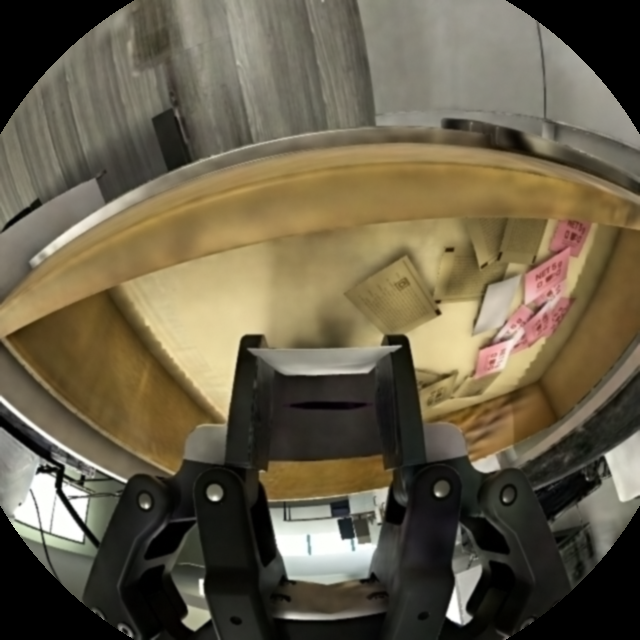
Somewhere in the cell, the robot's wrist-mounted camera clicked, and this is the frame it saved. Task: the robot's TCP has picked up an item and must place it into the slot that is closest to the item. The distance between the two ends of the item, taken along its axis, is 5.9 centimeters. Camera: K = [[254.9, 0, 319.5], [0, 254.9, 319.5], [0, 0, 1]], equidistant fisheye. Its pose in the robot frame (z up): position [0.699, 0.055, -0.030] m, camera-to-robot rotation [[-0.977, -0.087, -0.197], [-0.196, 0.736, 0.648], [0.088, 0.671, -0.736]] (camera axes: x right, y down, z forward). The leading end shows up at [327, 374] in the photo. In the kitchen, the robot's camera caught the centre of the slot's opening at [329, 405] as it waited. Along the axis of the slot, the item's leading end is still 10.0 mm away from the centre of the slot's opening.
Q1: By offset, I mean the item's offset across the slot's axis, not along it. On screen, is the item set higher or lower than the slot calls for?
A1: higher
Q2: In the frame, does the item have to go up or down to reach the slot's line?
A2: It has to go down in the frame.
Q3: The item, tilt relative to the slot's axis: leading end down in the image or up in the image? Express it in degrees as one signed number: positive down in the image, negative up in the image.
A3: -9
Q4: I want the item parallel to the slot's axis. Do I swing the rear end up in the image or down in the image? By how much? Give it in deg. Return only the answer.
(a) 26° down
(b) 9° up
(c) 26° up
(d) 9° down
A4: b
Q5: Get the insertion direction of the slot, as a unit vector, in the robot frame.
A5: [0.00, 0.93, -0.36]
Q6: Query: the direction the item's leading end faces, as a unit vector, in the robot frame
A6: [-0.27, 0.83, -0.49]
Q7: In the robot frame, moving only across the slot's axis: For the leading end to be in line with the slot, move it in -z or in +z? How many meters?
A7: +z, 0.0124 m
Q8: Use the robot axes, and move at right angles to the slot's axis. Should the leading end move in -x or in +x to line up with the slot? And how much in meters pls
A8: -x, 0.0035 m
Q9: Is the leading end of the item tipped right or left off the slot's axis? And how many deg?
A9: right, 15°
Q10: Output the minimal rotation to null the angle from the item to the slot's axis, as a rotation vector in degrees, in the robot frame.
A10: [9, -6, -14]
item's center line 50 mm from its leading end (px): [322, 355]
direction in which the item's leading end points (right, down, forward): [0.05, 0.31, 0.95]
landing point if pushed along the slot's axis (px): [322, 379]
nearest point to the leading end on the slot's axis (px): [335, 402]
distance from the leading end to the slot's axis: 0.0137 m
